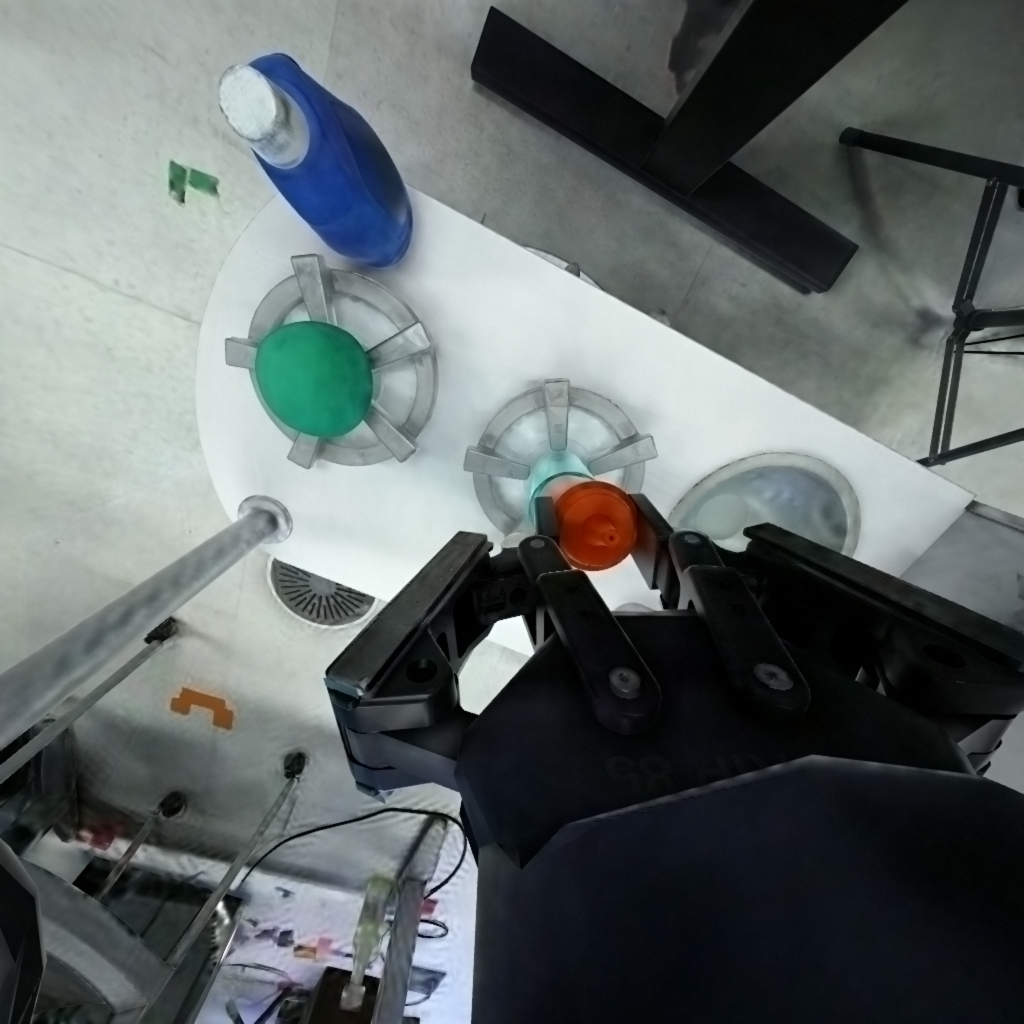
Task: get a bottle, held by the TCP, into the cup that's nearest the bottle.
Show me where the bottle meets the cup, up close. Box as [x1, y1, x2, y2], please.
[440, 410, 740, 710]
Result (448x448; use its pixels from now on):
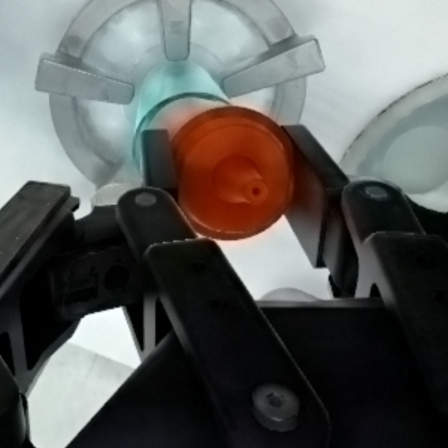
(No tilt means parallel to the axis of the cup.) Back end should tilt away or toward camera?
away
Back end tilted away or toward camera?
toward
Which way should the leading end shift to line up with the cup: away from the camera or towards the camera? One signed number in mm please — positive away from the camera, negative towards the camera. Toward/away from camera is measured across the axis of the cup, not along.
5.6
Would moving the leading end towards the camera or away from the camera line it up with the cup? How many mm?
Away, 5.6 mm
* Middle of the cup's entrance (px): [192, 149]
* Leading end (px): [190, 141]
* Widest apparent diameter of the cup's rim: 115 px
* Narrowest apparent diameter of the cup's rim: 103 px
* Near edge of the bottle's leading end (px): [178, 99]
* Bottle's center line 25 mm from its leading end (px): [197, 152]
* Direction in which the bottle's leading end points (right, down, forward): [0.04, -0.17, 0.98]
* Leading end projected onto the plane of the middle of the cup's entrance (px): [189, 137]
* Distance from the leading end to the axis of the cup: 5.6 mm
